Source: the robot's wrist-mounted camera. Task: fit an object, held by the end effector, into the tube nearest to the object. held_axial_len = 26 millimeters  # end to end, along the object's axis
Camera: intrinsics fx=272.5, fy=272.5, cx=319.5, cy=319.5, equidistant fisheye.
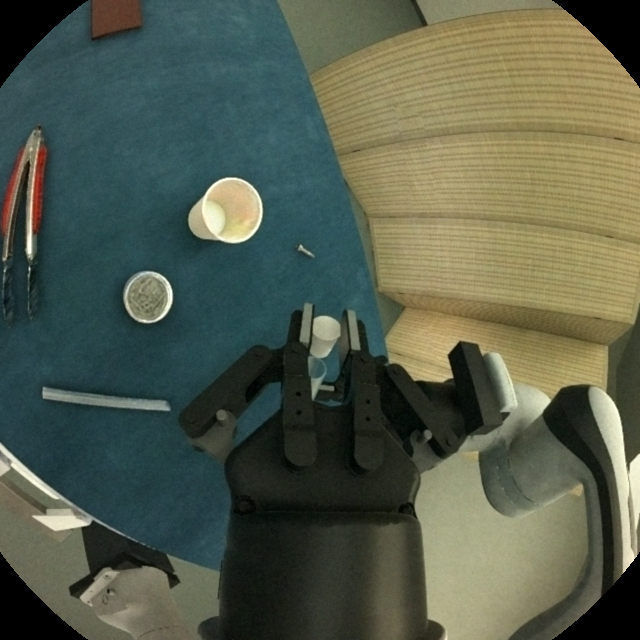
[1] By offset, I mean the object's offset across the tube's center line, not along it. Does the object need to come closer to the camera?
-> Yes.
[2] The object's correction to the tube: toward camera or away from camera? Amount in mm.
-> Toward camera, 6.4 mm.
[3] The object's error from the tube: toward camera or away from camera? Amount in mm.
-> Away from camera, 6.4 mm.
